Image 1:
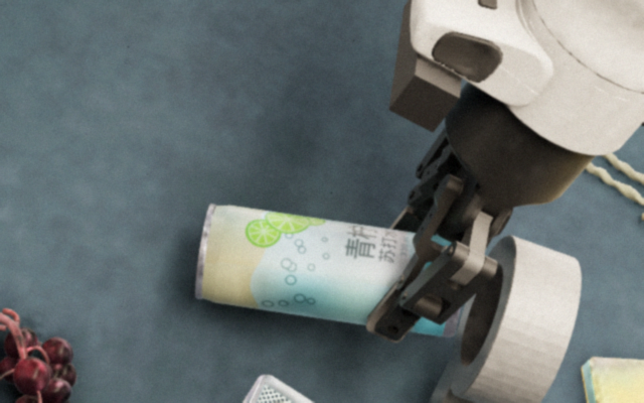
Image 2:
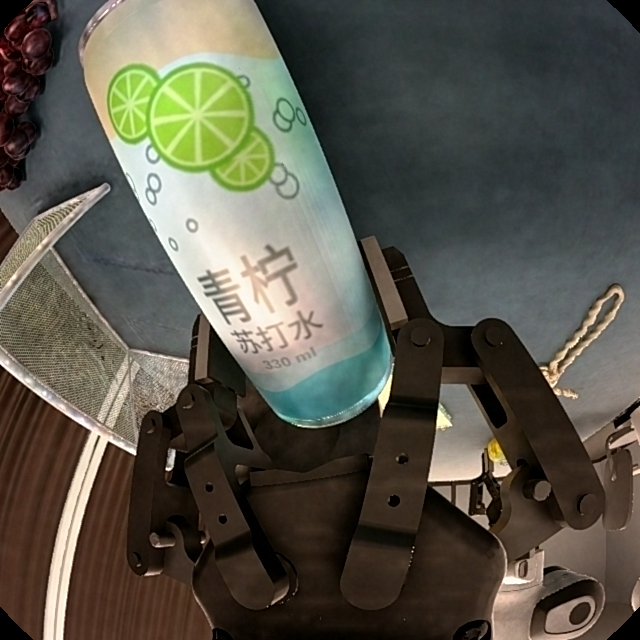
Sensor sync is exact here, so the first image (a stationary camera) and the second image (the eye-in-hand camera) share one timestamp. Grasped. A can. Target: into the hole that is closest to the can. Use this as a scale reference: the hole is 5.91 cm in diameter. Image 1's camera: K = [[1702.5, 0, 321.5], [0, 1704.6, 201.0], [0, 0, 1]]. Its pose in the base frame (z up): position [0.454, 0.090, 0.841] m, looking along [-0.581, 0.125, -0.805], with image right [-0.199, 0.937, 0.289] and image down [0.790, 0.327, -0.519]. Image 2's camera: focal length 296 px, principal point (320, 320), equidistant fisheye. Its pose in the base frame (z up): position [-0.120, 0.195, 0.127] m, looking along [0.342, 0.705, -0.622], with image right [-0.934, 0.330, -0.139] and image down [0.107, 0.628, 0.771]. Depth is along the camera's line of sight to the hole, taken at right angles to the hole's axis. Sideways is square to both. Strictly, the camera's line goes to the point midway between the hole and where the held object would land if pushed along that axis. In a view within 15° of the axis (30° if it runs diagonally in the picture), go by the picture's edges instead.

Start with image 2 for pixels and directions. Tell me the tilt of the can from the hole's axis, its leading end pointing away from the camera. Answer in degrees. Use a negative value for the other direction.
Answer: -11.8
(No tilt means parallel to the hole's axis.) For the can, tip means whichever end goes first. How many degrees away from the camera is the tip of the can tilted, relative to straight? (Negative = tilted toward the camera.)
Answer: -11.8°
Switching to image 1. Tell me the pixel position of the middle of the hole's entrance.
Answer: (481, 314)
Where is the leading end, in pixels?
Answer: (460, 289)
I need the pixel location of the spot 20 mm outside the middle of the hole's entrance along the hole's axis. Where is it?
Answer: (447, 303)
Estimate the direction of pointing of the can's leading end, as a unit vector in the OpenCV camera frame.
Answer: [0.99, 0.15, -0.02]
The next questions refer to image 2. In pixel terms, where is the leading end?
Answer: (329, 374)
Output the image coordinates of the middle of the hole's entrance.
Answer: (277, 424)
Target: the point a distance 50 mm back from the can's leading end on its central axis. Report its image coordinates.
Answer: (278, 273)
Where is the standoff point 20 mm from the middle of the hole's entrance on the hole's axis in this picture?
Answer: (255, 406)
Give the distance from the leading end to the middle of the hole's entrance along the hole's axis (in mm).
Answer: 9.1 mm
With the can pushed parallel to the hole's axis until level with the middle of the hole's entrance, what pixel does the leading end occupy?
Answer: (335, 384)
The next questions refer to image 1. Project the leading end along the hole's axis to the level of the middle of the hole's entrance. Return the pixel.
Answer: (475, 294)
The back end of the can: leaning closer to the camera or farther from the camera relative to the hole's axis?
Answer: Farther
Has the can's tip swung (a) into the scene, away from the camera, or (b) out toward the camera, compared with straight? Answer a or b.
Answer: b
